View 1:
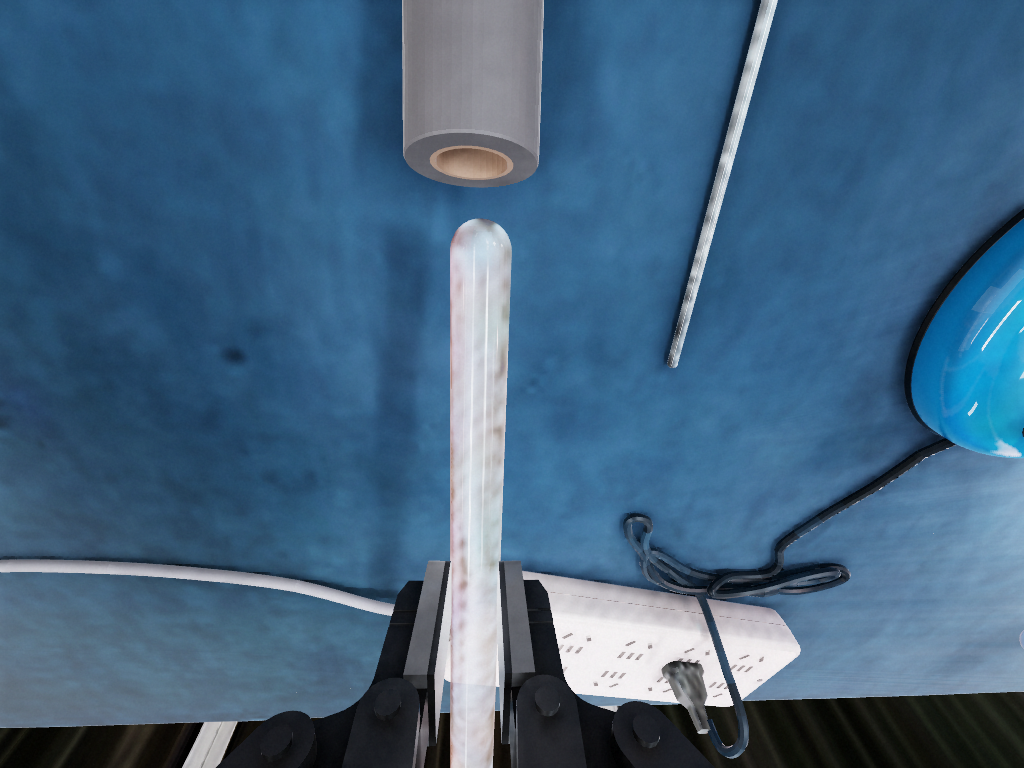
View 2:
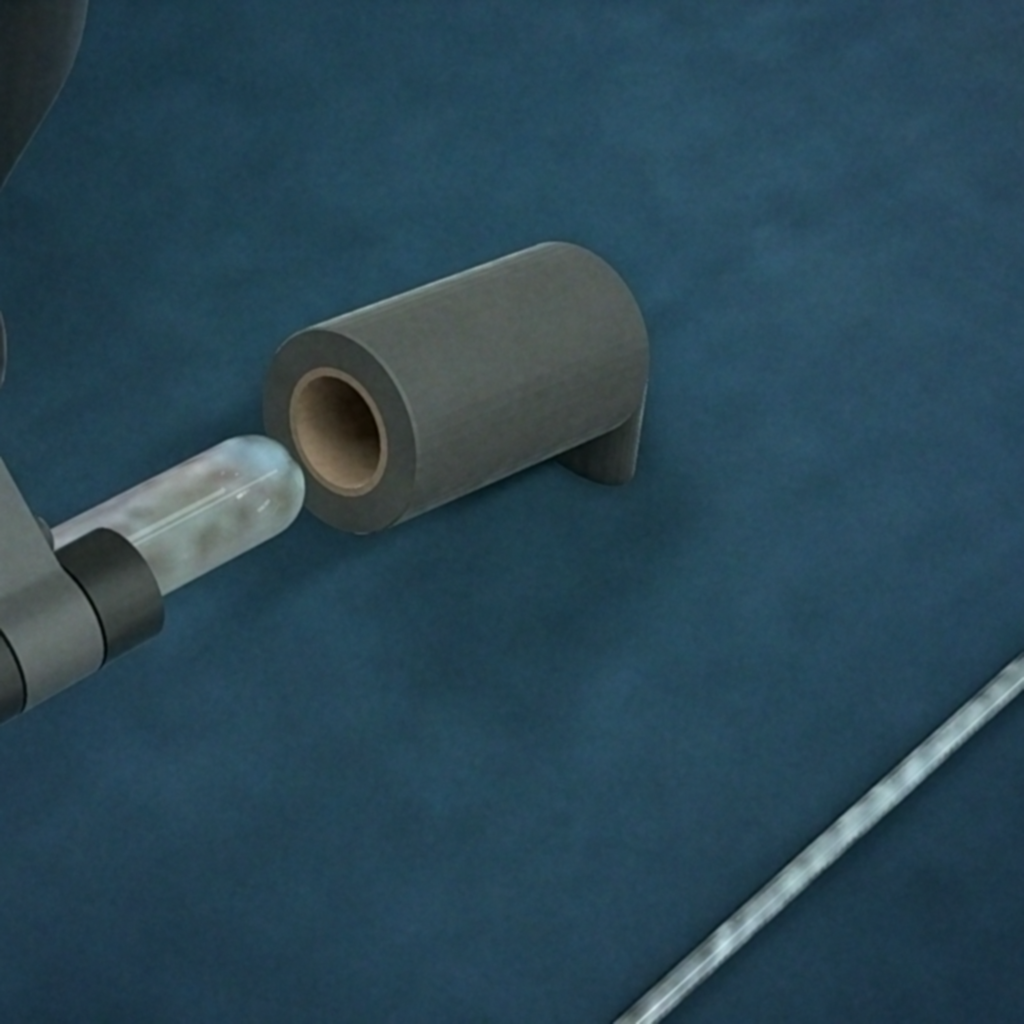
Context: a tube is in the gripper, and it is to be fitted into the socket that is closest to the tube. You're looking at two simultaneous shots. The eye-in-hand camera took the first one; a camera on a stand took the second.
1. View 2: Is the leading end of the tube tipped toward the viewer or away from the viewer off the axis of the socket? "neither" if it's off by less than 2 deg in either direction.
Toward
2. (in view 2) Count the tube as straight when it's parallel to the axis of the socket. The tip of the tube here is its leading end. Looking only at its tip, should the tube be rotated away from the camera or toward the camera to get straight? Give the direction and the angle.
Away from the camera, 7.2°
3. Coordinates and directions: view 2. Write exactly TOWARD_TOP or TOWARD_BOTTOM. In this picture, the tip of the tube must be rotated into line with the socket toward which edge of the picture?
TOWARD_BOTTOM
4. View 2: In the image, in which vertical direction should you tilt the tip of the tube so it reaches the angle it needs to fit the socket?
Down
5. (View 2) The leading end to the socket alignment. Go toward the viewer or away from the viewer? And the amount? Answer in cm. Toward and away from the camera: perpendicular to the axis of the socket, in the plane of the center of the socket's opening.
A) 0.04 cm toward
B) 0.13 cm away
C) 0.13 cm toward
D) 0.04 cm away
B
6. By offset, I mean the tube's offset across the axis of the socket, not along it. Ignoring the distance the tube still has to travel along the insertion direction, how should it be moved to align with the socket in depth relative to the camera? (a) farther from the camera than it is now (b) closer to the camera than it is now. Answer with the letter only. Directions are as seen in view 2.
a
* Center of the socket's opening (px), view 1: x=471, y=164
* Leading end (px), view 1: x=481, y=218
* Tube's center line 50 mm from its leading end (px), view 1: x=478, y=413
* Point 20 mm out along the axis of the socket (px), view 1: x=470, y=250
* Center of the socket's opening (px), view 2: x=337, y=432
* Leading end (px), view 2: x=290, y=467
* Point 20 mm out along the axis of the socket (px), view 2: x=241, y=470
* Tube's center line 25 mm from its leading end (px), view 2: x=157, y=536
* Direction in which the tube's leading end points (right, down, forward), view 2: [0.69, -0.39, 0.60]
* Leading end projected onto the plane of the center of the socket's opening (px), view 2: x=348, y=443
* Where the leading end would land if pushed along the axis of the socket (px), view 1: x=482, y=165
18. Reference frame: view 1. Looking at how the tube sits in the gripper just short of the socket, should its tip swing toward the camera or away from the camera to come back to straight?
Its tip should swing 8.6° away from the camera.
